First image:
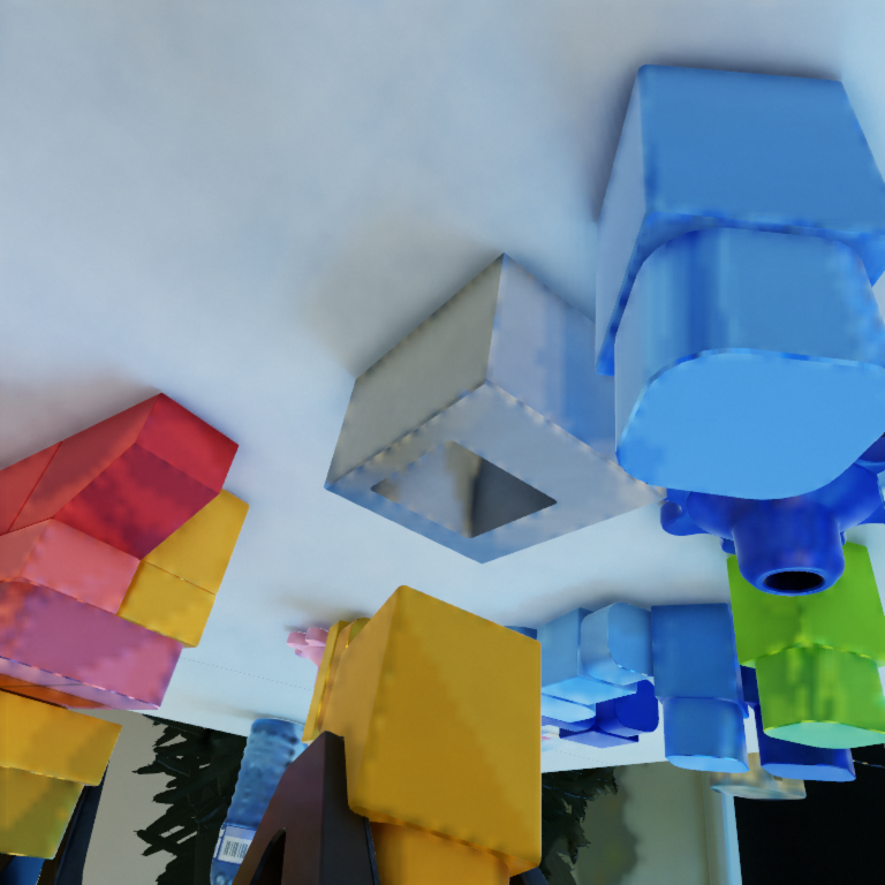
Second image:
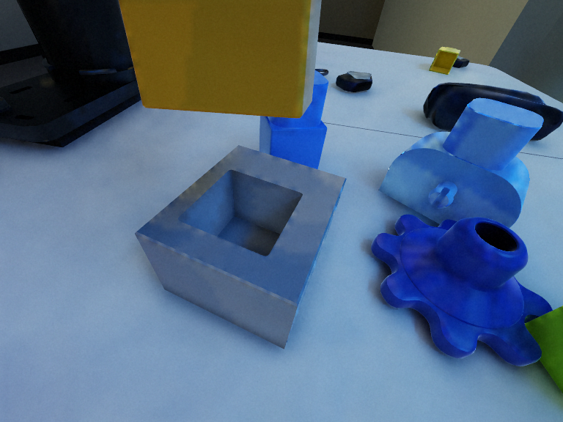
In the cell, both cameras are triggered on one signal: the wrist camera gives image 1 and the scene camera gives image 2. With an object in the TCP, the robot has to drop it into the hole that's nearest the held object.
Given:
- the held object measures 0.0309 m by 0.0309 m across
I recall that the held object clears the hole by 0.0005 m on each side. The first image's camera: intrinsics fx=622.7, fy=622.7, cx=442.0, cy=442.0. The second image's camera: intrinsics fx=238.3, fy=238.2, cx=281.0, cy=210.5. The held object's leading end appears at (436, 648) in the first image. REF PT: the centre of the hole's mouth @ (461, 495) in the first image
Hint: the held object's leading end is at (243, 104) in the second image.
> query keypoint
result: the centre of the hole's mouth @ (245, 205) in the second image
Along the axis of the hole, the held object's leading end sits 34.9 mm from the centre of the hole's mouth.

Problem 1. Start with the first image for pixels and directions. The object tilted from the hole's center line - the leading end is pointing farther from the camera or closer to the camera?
farther
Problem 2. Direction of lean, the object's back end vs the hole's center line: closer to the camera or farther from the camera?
closer
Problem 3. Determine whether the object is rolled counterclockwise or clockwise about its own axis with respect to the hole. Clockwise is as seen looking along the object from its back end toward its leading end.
counterclockwise
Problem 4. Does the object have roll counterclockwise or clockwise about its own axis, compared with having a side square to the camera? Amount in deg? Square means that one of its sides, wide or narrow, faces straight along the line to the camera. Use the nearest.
clockwise, 23 deg
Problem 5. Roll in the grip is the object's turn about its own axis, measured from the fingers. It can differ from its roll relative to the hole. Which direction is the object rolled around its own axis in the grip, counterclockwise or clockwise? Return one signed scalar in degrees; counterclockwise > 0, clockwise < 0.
+10
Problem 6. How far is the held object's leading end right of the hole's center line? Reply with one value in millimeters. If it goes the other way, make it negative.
0
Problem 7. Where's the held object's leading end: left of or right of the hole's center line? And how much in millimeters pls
0 mm
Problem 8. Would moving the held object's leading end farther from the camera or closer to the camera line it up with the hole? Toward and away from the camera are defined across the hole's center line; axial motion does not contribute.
closer
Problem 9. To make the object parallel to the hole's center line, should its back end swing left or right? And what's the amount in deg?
left, 1 deg
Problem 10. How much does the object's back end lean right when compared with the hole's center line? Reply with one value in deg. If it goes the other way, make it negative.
+1
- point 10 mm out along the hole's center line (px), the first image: (455, 534)
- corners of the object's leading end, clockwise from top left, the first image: (401, 582), (543, 641), (466, 702), (339, 654)
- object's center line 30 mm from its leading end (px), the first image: (413, 809)
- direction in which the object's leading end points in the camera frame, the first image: [0.12, -0.65, 0.75]
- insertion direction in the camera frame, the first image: [0.15, -0.82, 0.56]
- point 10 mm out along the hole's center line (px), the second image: (244, 182)
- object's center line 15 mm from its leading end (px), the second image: (240, 25)
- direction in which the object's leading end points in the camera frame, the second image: [-0.04, 0.87, 0.50]
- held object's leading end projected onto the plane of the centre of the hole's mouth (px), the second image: (245, 209)
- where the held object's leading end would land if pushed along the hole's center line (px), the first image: (459, 499)
